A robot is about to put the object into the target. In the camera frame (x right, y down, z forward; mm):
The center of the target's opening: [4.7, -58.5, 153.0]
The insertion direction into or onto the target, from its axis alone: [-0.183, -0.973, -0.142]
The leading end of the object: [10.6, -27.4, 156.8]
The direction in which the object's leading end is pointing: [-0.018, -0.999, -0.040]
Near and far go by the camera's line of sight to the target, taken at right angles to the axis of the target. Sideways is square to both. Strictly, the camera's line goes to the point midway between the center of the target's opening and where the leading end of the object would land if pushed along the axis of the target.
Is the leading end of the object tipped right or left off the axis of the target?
Right

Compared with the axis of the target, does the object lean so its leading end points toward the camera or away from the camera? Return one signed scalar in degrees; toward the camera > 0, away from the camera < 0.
-7

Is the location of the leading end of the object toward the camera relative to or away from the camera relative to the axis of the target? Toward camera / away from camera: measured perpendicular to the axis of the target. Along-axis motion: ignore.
Toward
